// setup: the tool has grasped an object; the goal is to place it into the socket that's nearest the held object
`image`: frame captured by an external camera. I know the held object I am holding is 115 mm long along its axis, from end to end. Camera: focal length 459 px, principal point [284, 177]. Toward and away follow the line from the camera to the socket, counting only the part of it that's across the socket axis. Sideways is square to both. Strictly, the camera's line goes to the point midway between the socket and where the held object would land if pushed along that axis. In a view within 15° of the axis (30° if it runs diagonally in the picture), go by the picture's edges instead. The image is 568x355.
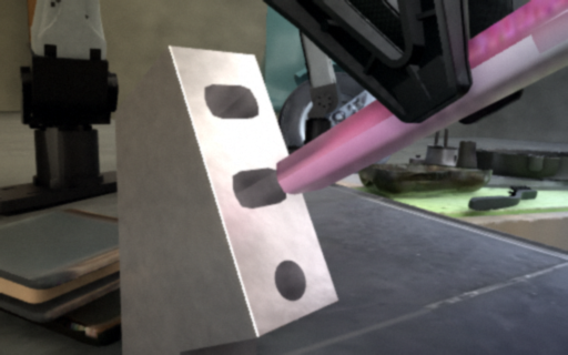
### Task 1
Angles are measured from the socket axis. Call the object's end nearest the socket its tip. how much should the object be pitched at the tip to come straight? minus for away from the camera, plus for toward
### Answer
+4°
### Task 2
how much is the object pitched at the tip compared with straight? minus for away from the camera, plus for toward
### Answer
-4°
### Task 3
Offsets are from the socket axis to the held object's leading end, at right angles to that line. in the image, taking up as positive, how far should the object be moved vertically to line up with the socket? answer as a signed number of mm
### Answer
+2.9 mm
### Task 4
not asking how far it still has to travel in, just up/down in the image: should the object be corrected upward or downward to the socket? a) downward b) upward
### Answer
b
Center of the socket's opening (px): [260, 187]
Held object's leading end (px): [302, 174]
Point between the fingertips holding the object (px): [468, 99]
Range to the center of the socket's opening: 14.9 cm
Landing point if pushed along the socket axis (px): [267, 193]
